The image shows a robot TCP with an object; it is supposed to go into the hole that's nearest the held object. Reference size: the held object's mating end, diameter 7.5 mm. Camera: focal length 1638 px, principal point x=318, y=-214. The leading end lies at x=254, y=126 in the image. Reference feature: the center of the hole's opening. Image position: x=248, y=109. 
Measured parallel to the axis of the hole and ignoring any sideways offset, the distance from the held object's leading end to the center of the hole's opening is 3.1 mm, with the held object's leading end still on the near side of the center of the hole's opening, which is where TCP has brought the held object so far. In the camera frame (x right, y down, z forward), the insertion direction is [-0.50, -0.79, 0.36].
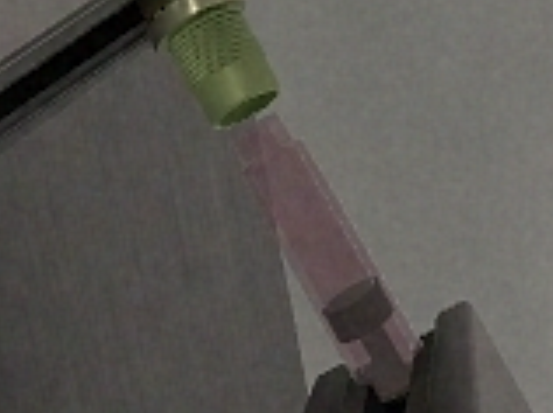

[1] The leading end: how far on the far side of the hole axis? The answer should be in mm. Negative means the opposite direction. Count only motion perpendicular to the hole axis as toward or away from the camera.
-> -5.4
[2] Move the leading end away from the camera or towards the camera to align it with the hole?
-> away
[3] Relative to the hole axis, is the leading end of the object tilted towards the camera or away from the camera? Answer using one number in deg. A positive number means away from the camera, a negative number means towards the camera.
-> -21
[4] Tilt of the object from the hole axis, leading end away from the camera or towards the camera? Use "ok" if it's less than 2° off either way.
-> towards
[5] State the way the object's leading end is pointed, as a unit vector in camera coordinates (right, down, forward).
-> [-0.50, -0.87, 0.01]
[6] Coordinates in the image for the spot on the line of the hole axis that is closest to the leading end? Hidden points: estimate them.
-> x=262, y=134
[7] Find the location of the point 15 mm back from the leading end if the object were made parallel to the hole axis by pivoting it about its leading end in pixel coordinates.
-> x=328, y=258
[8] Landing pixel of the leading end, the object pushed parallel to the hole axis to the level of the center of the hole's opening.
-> x=239, y=100
